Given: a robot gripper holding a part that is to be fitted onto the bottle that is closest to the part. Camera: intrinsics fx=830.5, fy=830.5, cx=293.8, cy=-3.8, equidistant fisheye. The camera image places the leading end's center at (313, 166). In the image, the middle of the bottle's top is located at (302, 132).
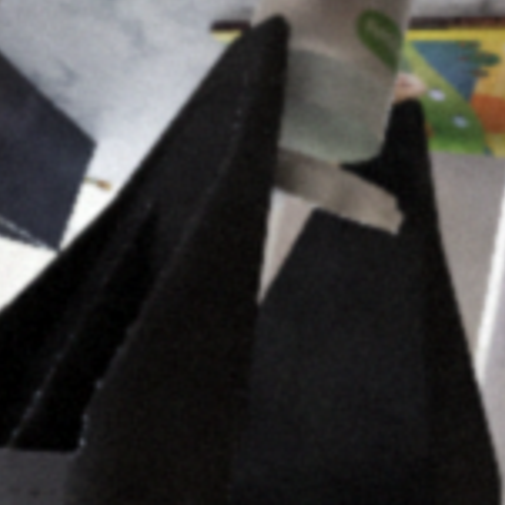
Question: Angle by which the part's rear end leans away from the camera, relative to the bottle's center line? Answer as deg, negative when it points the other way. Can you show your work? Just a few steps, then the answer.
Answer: If it were straight, the part would be seen about 72° from end-on
It's seen about 83° from end-on
Its rear end leans 83 - 72 = 11° farther from the camera, so its leading end points closer to the camera
Answer: 11

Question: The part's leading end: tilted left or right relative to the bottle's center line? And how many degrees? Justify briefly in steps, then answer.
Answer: Leading end at (313, 166)
10 mm back along its center line: (293, 220)
If it were straight, that would be at (299, 220)
The difference has a component of 5.9 px left
At about 5.84 px/mm, that's 5.9 / 5.84 = 1.0 mm
Its rear end leans asin(1.0 / 10) = 6° that way, so its leading end points right
Answer: right, 6°

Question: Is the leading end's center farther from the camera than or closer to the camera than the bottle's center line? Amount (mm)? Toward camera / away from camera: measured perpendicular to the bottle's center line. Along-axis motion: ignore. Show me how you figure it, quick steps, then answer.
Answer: Leading end at (313, 166), bottle at (302, 132)
Gap along the axis ≈ 5.0 mm
Pushed straight on, it lands at (320, 140)
Its miss has a component of 3.3 px farther from the camera
Scale that way ≈ 1.92 px/mm
Offset = 3.3 / 1.92 = 1.7 mm
Answer: farther, 1.7 mm
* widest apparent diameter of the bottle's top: 160 px
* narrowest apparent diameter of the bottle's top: 55 px
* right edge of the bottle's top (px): (380, 152)
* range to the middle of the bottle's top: 14.6 cm
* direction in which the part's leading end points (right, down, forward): [0.35, -0.89, 0.29]
